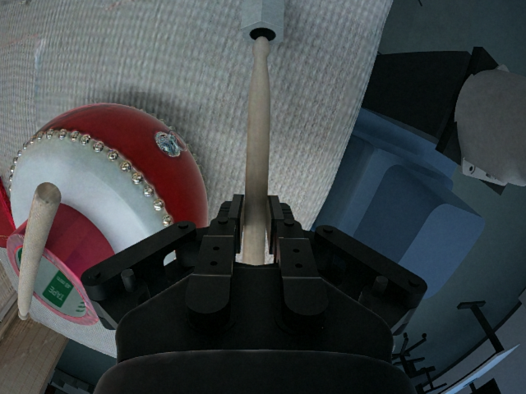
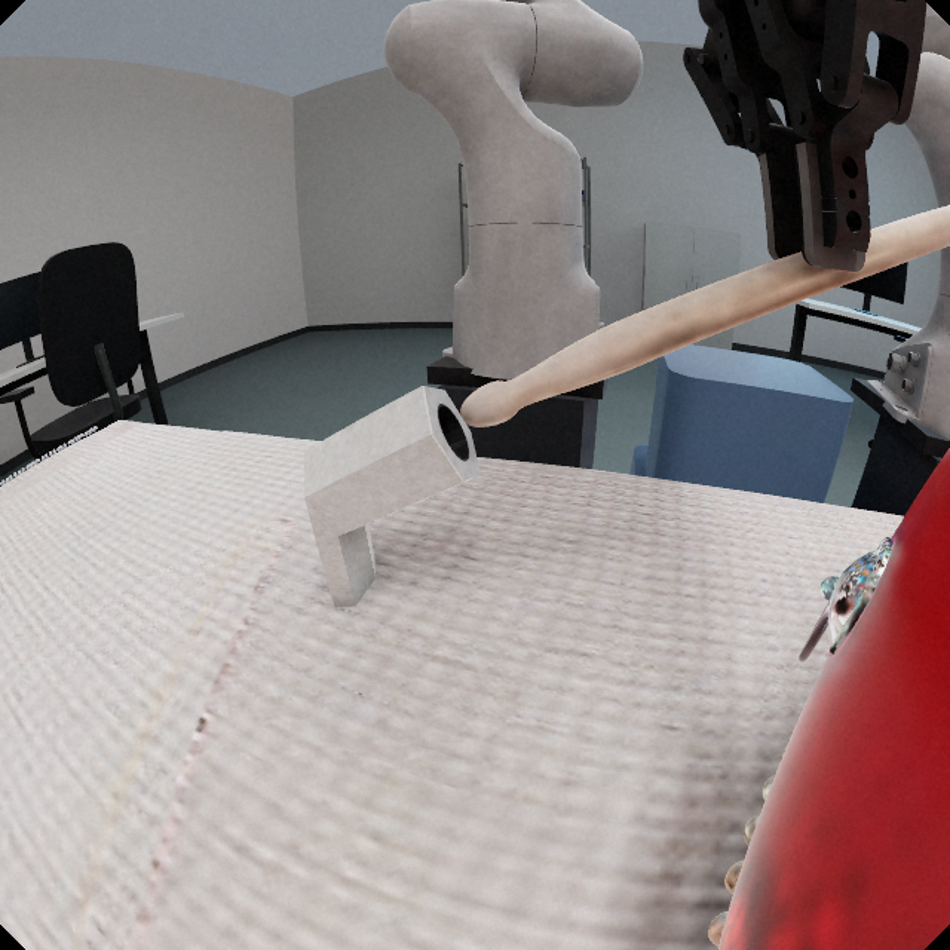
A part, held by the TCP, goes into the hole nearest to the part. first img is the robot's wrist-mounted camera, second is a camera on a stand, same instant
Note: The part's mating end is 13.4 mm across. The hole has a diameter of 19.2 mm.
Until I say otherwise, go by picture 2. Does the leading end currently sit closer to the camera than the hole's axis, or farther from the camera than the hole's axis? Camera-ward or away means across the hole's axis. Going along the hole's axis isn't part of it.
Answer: Closer

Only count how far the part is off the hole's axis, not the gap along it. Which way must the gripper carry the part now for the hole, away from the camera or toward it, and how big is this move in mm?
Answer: Away from the camera, 1 mm.

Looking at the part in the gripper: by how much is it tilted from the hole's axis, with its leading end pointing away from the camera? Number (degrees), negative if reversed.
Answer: -1.2

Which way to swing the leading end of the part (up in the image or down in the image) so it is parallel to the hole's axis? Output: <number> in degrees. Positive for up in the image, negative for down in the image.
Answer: -0.9

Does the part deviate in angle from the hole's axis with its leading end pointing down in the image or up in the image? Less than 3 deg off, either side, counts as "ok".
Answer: ok
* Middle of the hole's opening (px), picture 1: (262, 35)
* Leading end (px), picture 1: (262, 37)
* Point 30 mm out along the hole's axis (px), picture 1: (260, 66)
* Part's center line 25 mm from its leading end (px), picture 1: (260, 64)
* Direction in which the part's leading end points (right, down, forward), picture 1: [0.03, -1.00, -0.05]
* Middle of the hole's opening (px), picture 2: (453, 432)
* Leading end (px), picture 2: (462, 417)
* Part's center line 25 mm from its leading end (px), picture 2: (535, 385)
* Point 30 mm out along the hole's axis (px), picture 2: (538, 392)
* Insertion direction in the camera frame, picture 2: [-0.87, 0.38, 0.31]
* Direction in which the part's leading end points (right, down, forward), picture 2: [-0.89, 0.37, 0.28]
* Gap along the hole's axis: 5 mm
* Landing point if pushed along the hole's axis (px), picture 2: (448, 424)
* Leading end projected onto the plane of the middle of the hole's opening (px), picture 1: (262, 32)

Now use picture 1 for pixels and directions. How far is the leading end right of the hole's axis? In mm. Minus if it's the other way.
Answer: 0
